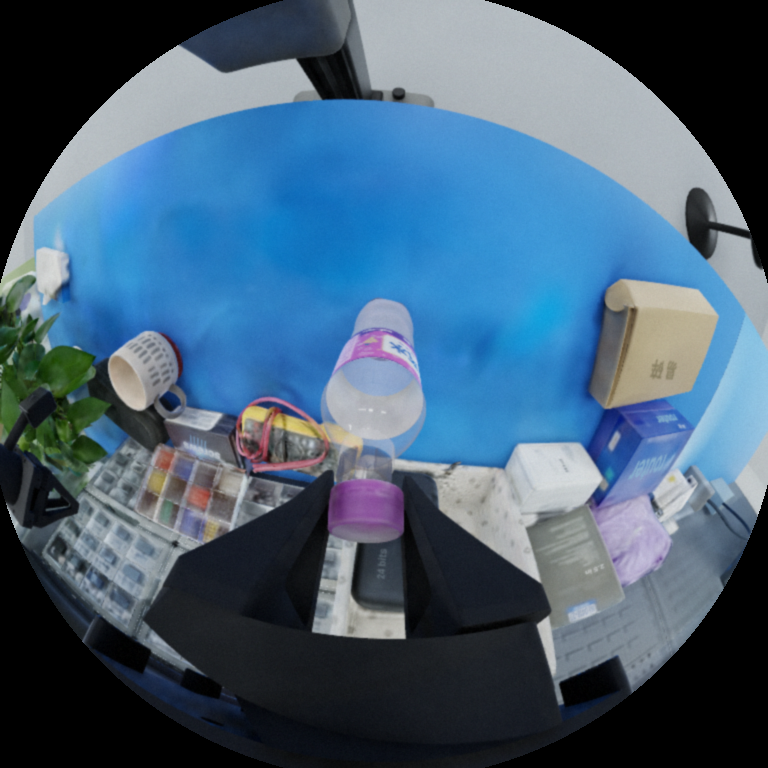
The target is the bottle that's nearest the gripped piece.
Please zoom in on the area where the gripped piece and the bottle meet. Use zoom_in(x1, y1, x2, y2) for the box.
zoom_in(310, 440, 440, 570)
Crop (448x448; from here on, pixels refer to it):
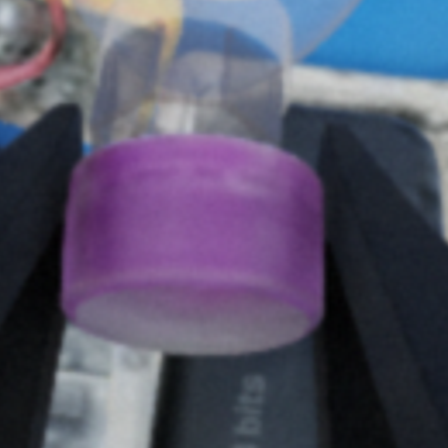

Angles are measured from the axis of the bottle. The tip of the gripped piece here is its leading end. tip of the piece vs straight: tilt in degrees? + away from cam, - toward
-11°

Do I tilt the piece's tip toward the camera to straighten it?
No.

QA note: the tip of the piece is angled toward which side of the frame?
Left

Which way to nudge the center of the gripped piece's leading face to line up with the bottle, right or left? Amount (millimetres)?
Left, 1.9 mm

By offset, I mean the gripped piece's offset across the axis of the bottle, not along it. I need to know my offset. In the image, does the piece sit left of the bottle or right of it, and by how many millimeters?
Right of it, 1.9 mm

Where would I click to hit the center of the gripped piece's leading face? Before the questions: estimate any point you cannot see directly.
(195,191)

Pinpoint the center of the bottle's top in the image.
(183,158)

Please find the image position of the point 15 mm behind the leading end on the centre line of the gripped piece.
(192,308)

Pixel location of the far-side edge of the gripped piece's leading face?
(188,238)

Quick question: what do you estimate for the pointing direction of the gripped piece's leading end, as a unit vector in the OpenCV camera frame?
[0.00, -0.66, 0.75]

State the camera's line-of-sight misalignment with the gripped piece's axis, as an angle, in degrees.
65°

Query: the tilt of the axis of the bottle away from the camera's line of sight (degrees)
52°

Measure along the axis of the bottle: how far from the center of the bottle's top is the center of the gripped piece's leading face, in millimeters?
5.2 mm

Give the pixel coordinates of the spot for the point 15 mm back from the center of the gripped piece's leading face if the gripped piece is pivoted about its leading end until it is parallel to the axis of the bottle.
(184,298)

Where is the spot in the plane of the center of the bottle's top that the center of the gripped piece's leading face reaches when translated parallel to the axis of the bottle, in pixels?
(199,158)
